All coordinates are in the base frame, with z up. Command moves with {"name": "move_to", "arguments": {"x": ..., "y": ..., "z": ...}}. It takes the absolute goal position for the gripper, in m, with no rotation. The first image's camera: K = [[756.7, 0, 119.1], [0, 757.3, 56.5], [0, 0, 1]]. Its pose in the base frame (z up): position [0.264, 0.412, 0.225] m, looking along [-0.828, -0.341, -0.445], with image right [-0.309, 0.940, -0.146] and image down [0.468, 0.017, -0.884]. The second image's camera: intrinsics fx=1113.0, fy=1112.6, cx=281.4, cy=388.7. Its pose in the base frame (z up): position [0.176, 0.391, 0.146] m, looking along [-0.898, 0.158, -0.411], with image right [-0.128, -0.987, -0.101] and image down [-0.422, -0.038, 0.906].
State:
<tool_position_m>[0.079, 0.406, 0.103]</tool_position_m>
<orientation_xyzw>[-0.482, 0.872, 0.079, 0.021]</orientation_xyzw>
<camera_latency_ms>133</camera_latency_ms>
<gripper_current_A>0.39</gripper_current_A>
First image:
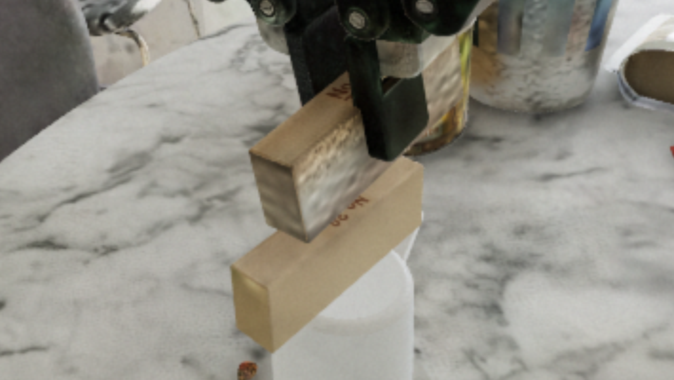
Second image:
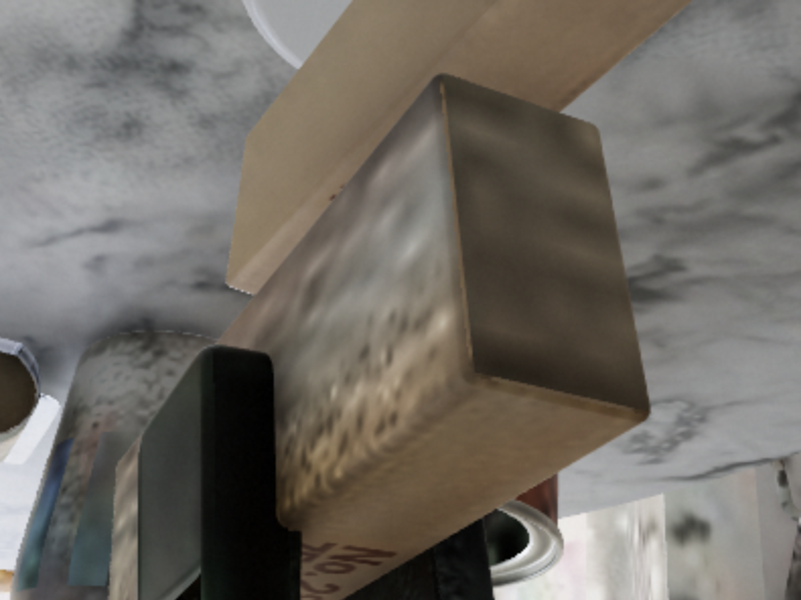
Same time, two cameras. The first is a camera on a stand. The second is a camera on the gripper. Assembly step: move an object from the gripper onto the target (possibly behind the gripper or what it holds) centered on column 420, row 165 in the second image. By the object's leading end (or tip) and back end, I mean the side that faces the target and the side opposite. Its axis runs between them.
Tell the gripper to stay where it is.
{"name": "move_to", "arguments": {"x": 0.079, "y": 0.406, "z": 0.103}}

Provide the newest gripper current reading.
0.39 A

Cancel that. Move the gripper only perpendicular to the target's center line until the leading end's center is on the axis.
{"name": "move_to", "arguments": {"x": 0.077, "y": 0.395, "z": 0.103}}
